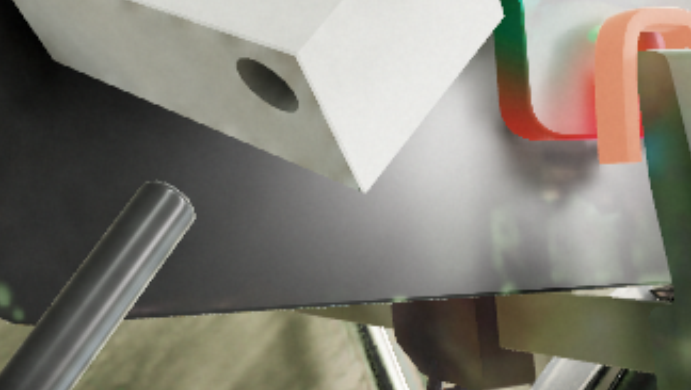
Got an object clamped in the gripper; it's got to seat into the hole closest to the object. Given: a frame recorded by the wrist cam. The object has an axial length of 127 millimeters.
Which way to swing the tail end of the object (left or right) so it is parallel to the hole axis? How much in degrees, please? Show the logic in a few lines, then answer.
Leading end at (172, 196)
30 mm back along its center line: (70, 334)
If it were straight, that would be at (59, 331)
The difference has a component of 11.3 px right
At about 6.24 px/mm, that's 11.3 / 6.24 = 1.8 mm
Its tail end leans asin(1.8 / 30) = 3° that way, so its leading end points left
Final answer: Left, 3°
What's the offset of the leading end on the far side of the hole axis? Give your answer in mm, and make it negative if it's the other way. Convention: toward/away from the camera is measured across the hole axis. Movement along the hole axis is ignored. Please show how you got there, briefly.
Leading end at (172, 196), hole at (267, 85)
Gap along the axis ≈ 29.4 mm
Pushed straight in, it lands at (275, 74)
Its miss has a component of 13.5 px to the near side
Scale that way ≈ 2.16 px/mm
Offset = 13.5 / 2.16 = 6.2 mm
Final answer: -6.2
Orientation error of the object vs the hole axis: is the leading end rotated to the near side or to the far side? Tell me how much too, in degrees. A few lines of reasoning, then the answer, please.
If it were straight, the object would be seen about 75° from end-on
It's seen about 67° from end-on
Its tail end leans 75 - 67 = 8° to the near side, so its leading end points to the far side
Final answer: Far side, 8°
